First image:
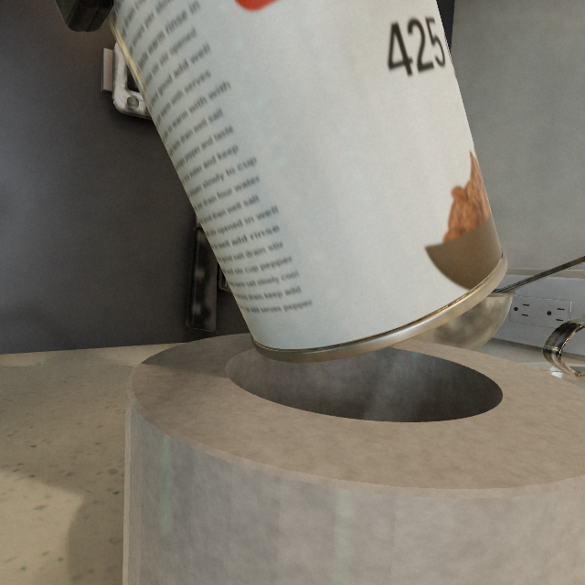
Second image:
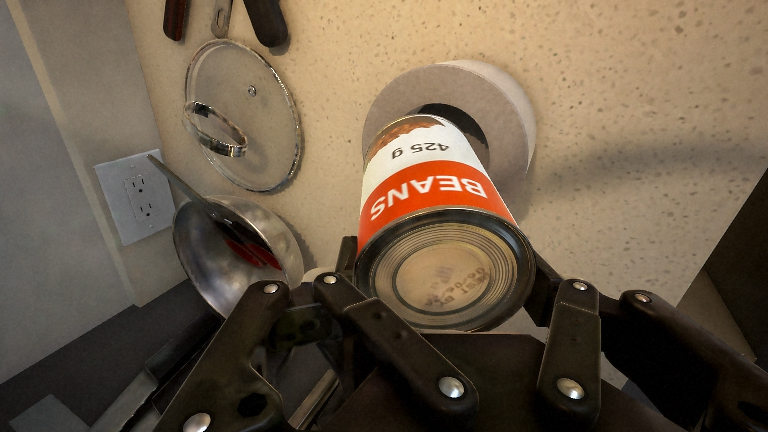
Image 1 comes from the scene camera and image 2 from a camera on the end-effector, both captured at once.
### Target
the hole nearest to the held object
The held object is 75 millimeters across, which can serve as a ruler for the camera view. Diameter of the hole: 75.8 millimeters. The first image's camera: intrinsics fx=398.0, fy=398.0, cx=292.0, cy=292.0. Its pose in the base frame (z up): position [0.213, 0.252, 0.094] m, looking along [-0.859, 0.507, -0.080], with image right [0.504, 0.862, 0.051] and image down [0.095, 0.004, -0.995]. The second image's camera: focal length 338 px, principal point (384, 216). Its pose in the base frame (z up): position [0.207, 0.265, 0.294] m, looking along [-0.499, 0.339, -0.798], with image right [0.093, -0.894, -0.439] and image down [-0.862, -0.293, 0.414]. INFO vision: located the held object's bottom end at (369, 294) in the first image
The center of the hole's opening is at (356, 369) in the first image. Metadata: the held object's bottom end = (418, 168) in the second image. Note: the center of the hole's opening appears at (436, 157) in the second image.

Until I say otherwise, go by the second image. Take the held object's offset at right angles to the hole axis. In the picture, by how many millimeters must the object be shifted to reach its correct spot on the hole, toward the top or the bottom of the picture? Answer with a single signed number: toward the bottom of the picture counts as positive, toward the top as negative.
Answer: -2.1 mm
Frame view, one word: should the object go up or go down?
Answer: up
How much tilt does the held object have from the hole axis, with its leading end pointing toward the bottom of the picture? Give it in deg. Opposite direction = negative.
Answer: -6
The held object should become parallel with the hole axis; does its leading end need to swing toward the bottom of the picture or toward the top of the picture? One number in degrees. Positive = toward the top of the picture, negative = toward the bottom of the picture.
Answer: -6
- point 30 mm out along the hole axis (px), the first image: (363, 266)
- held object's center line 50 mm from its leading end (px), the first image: (308, 127)
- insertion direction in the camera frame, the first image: [-0.05, 1.00, 0.08]
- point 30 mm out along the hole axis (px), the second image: (421, 170)
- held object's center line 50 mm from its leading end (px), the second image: (426, 206)
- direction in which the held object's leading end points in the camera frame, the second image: [-0.01, -0.55, 0.84]
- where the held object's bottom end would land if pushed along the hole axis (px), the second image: (428, 159)
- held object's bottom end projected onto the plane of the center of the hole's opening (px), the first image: (364, 365)
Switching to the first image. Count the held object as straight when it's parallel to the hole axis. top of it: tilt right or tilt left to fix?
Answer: right
